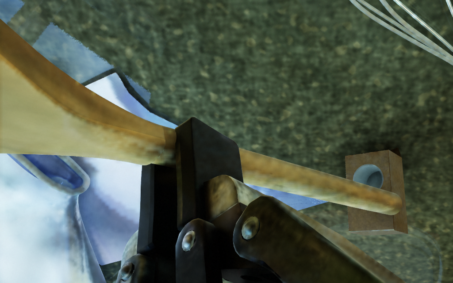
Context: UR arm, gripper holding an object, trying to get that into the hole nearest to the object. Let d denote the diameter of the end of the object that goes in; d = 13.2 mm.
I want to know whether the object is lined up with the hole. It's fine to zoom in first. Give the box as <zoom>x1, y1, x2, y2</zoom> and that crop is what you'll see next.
<zoom>273, 103, 453, 283</zoom>
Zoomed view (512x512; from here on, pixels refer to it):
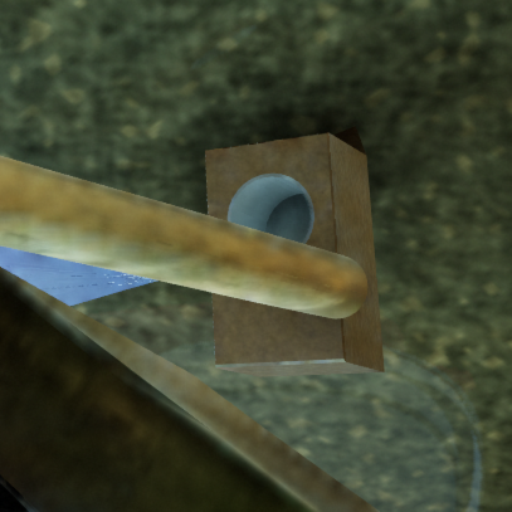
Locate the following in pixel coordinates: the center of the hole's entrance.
(270, 217)
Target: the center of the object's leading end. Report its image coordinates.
(338, 287)
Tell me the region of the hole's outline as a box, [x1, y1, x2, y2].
[230, 176, 310, 259]
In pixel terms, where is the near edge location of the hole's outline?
(308, 233)
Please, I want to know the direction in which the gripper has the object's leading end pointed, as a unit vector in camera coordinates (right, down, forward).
[0.64, 0.21, 0.74]
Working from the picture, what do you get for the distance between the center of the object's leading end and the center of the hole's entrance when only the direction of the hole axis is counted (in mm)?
11
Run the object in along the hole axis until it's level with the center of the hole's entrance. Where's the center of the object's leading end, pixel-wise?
(357, 294)
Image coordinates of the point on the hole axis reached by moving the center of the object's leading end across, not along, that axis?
(249, 209)
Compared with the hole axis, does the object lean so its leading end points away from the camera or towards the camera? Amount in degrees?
1 degree towards
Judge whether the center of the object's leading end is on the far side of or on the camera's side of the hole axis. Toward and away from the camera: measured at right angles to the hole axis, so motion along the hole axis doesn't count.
Camera's side
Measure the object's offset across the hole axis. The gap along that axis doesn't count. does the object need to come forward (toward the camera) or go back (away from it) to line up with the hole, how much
back, 24 mm
